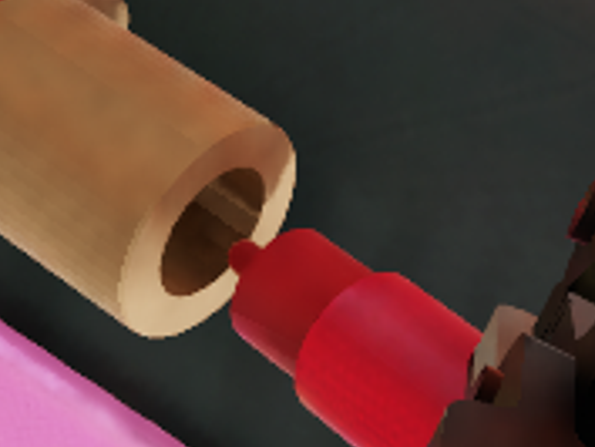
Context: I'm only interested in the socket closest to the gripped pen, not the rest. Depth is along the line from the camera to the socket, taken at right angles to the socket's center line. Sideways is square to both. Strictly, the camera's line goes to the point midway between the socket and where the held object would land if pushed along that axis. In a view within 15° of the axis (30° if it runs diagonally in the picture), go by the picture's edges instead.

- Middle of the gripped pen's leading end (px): (233, 249)
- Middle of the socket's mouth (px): (213, 232)
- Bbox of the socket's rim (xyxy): [159, 167, 264, 297]
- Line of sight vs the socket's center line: 62°
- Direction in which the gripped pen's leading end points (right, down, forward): [-0.70, -0.45, 0.55]
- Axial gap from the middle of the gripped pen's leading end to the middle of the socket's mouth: 3 mm
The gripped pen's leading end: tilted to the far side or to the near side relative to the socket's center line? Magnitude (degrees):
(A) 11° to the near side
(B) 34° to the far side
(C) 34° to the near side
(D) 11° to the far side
D
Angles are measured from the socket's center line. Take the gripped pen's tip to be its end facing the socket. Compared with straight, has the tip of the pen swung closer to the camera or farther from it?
farther
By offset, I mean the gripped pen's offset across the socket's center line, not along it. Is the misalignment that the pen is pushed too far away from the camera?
Yes
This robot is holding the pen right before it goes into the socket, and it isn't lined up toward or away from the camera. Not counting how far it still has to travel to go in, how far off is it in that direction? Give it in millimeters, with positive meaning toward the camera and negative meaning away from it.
-2 mm
